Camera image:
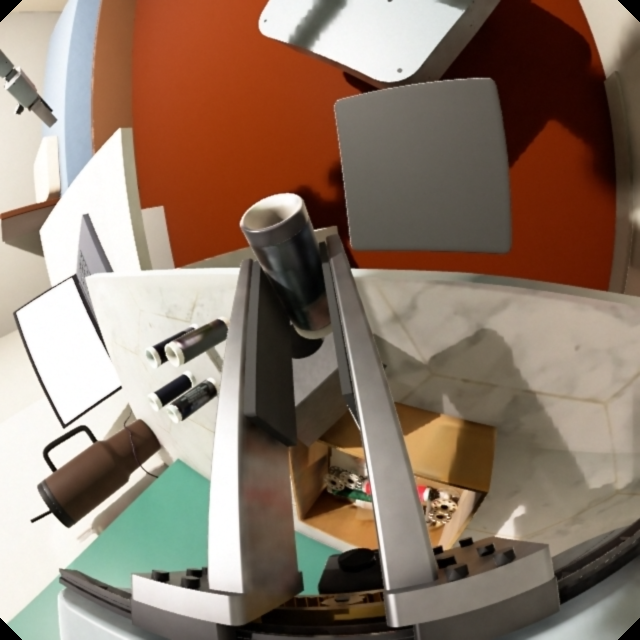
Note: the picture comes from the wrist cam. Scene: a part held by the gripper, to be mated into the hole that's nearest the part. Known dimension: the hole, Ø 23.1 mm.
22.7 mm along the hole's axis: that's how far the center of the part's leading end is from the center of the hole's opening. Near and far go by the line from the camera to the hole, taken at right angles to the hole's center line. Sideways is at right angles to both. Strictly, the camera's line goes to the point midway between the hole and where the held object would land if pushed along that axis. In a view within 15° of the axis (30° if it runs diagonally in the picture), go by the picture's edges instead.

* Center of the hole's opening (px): (301, 338)
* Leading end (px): (317, 319)
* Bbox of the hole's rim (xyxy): [279, 319, 324, 358]
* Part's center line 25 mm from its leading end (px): (298, 275)
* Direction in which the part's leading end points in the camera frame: [0.25, 0.59, 0.77]
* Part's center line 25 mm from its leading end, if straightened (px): (298, 274)
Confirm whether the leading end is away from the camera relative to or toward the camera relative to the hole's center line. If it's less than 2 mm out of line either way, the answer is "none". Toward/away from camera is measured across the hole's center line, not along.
Toward
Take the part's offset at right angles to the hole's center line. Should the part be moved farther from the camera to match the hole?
Yes
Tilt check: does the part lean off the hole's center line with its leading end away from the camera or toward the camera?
Away
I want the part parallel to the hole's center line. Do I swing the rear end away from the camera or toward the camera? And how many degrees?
2° away
